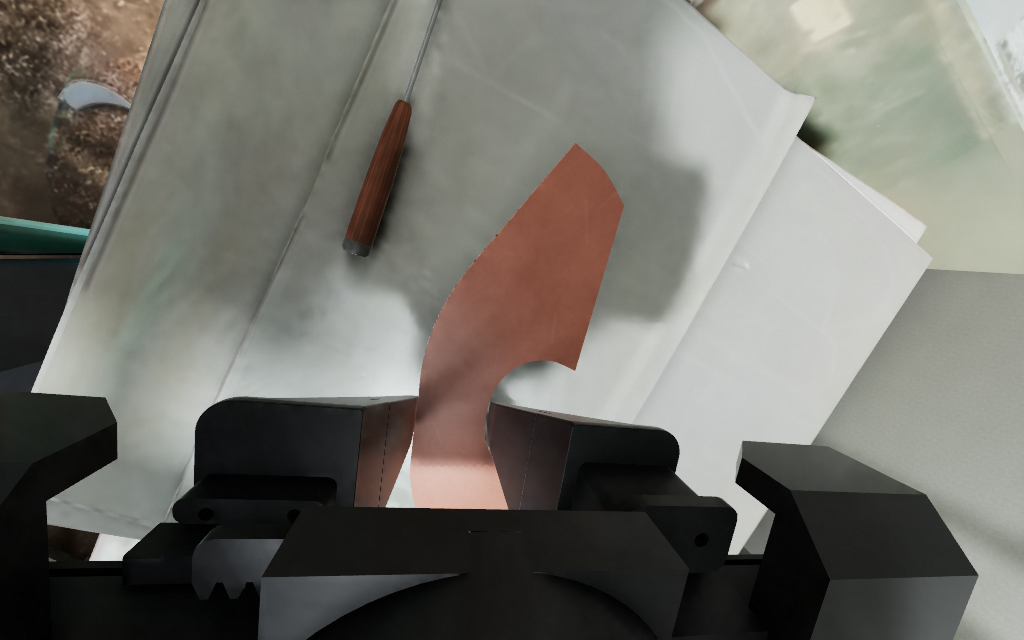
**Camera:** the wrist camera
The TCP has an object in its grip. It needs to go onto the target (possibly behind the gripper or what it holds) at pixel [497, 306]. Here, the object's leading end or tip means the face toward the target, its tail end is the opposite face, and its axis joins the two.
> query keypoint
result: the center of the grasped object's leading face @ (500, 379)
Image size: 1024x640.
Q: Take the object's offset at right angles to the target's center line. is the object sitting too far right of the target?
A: no

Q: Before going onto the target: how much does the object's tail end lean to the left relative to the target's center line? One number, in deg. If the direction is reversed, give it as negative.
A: 1

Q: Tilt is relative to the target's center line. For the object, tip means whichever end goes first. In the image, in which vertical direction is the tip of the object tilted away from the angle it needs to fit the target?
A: Up

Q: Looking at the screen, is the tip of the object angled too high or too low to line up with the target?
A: Too high

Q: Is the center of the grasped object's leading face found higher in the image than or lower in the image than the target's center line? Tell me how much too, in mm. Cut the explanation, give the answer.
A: Lower, 24.6 mm

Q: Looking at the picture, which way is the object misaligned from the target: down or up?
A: Down
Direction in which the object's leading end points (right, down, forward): [-0.15, -0.29, 0.94]

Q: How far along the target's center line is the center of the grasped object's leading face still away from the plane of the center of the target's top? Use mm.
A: Can't tell exactly from nearly end-on: about 26 to 45 mm. A side view would help.
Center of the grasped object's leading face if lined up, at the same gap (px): (510, 321)
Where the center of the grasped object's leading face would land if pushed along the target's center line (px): (490, 351)
